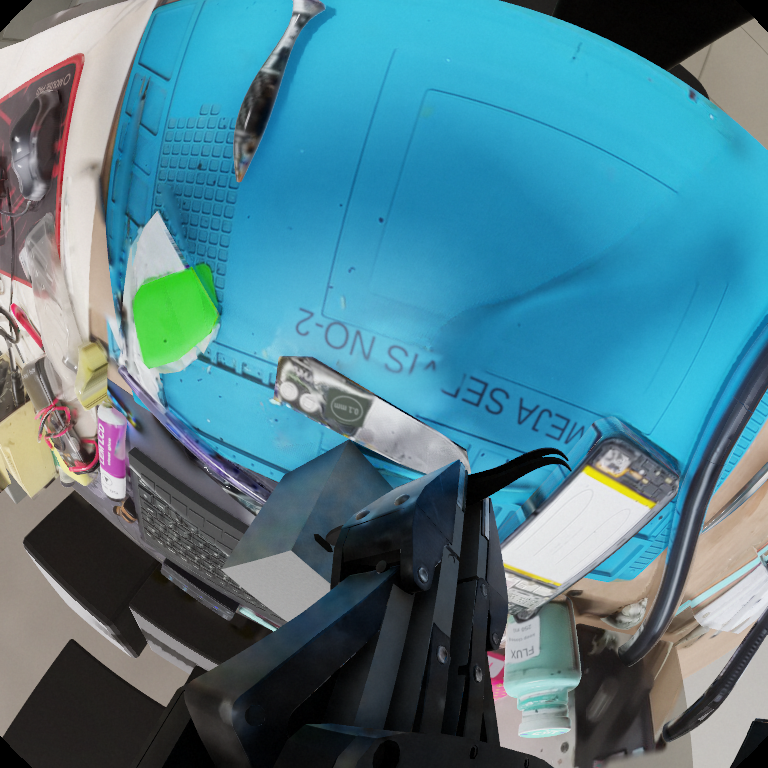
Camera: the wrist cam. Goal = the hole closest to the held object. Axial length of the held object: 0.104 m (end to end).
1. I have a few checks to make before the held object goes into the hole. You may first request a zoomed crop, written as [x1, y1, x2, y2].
[270, 480, 370, 580]
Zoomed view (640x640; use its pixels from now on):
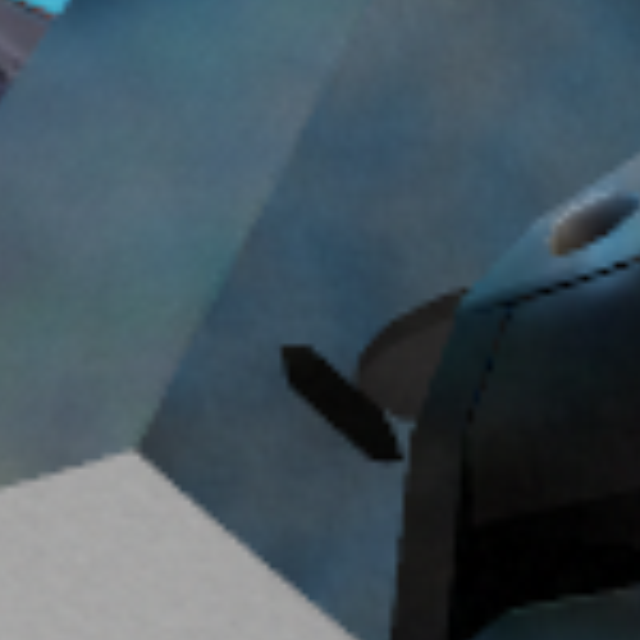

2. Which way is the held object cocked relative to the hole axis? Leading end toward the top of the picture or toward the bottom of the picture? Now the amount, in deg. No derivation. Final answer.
0.7 deg up

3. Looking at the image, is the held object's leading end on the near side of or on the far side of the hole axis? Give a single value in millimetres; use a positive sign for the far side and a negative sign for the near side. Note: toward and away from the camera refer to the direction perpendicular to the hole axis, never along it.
1.7

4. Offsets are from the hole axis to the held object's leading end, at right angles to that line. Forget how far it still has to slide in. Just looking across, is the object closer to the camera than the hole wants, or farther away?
farther away

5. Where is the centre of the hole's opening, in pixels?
(341, 404)

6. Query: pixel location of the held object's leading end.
(378, 389)

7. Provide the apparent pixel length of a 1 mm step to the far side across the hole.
10.0

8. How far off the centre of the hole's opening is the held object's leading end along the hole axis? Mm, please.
2.3 mm

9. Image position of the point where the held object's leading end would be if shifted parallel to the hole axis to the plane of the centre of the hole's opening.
(356, 396)
